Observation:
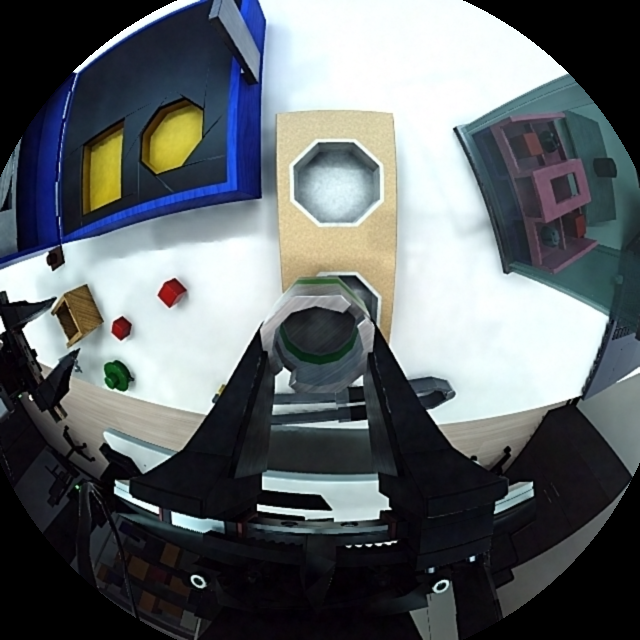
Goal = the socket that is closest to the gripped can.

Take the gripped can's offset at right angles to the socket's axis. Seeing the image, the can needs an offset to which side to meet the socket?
The right

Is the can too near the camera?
Yes
